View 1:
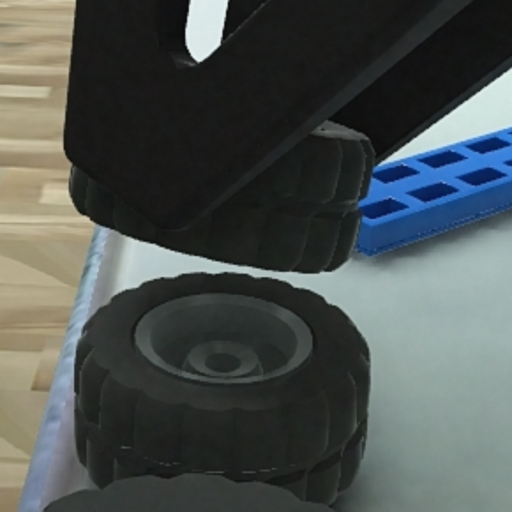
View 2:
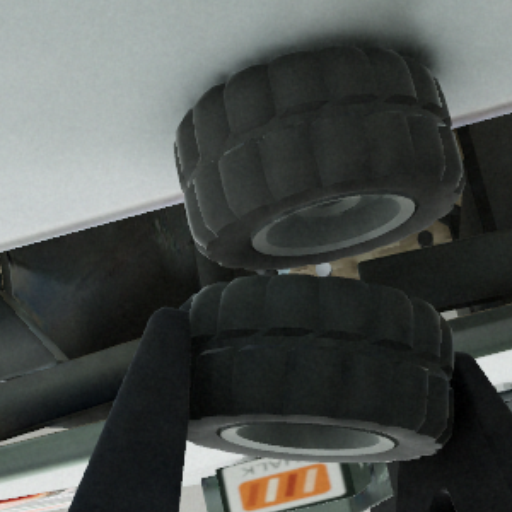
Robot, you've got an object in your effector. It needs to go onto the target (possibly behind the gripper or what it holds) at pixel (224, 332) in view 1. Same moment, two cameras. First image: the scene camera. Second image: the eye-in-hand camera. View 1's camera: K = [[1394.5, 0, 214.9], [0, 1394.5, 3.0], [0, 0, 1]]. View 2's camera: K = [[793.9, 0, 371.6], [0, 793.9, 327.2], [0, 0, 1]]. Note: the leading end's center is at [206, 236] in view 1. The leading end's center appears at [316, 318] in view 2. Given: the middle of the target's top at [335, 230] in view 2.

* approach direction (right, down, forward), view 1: [-0.04, 0.96, 0.27]
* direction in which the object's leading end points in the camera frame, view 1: [-0.22, 0.98, 0.01]
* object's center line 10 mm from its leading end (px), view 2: [310, 407]
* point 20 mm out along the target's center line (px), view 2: [379, 409]
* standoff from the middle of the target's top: 8.5 mm
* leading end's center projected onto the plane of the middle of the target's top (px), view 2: [299, 246]
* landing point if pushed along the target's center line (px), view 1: [203, 309]
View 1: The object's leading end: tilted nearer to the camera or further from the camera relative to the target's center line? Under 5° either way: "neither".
nearer
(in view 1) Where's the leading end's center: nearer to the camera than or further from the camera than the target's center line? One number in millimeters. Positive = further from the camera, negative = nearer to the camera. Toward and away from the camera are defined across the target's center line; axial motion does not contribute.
+4.5
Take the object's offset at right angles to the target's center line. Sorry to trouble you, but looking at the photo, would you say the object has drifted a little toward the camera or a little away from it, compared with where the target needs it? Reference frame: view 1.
away
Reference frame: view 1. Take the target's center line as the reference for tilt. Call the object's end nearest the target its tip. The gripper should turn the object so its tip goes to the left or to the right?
So the tip goes to the right.
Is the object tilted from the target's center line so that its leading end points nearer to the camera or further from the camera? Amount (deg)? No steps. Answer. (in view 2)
further, 9°
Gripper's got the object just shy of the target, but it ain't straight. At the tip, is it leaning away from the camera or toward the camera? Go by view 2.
Away
